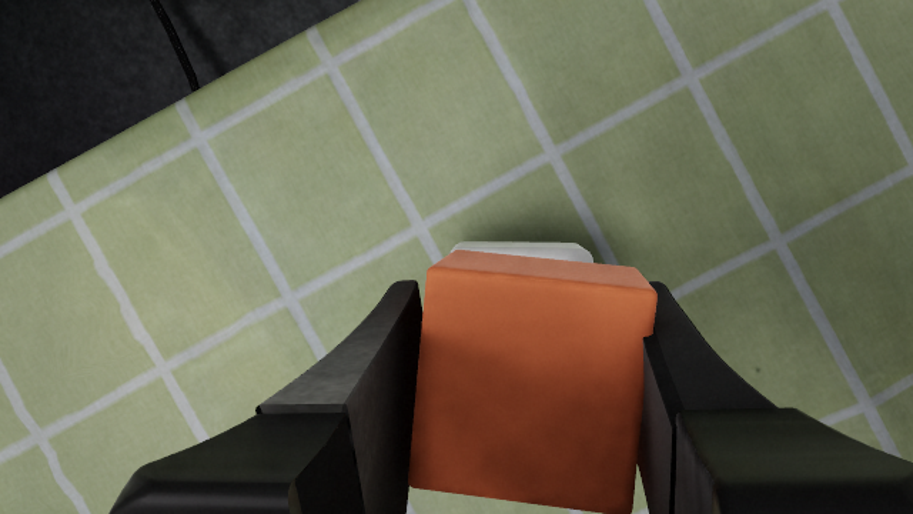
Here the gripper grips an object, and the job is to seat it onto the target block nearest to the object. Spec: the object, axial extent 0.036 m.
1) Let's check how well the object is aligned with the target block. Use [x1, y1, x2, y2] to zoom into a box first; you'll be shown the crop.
[350, 180, 670, 500]
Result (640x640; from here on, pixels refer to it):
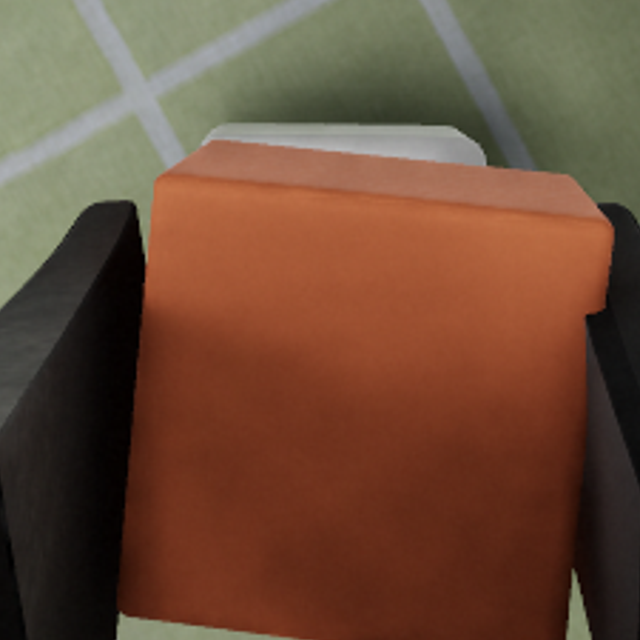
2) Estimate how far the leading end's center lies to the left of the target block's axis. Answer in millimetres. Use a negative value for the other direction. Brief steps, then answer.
Leading end at (371, 337), target block at (340, 279)
Gap along the axis ≈ 32.6 mm
Pushed straight on, it lands at (357, 286)
Its miss has a component of 17.4 px right
Scale that way ≈ 8.72 px/mm
Offset = 17.4 / 8.72 = 2.0 mm
=> -2.0
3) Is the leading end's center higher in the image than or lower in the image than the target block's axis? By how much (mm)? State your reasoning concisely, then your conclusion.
Leading end at (371, 337), target block at (340, 279)
Gap along the axis ≈ 32.6 mm
Pushed straight on, it lands at (357, 286)
Its miss has a component of 6.9 px toward the bottom of the picture
Scale that way ≈ 8.66 px/mm
Offset = 6.9 / 8.66 = 0.8 mm
=> 0.8 mm lower
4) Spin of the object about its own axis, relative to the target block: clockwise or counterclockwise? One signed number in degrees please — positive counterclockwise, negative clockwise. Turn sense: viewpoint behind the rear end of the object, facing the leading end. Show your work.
Across its leading end, its midline runs from (191, 316) to (556, 358)
Matched to the target block, that would run from (190, 331) to (557, 343)
So it's rolled about 5° clockwise
=> -5
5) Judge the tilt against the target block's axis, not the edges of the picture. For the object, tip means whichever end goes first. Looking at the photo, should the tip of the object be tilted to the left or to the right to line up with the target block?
To the left.
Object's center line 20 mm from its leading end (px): (366, 382)
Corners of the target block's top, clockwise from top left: (200, 140), (485, 145), (478, 416), (196, 410)
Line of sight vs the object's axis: 11°
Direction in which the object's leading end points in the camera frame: [0.11, -0.09, 0.99]
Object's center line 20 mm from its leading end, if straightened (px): (384, 379)
